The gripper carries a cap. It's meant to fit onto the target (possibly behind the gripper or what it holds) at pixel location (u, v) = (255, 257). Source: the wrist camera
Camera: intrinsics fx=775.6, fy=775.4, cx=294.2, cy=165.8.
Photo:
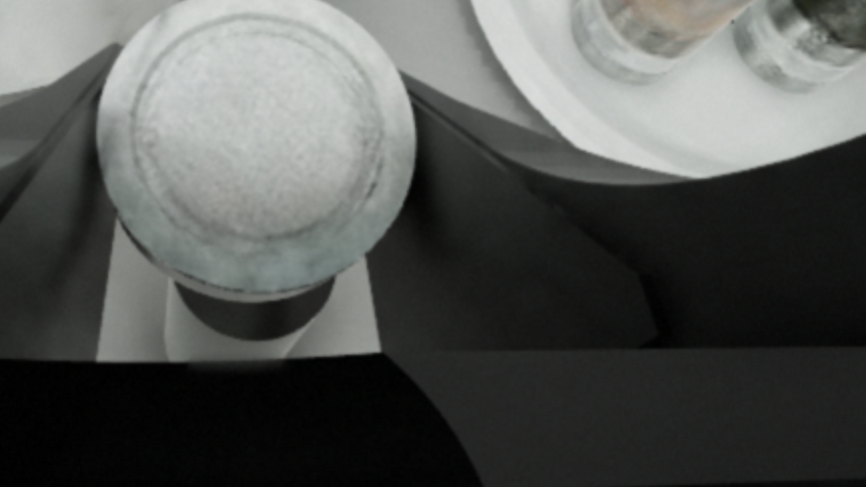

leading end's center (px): [251, 157]
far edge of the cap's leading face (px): [295, 34]
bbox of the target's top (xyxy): [170, 180, 336, 341]
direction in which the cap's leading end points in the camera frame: [-0.14, 0.25, 0.96]
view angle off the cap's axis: 16°
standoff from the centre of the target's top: 79.1 mm
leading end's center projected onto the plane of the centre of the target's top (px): [212, 301]
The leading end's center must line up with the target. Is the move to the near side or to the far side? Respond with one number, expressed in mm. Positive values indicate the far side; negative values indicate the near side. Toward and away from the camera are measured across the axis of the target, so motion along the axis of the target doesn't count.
13.5
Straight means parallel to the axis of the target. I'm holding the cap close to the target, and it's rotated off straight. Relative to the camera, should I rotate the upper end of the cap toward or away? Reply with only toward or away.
away
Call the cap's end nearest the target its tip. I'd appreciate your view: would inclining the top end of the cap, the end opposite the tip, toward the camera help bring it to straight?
No
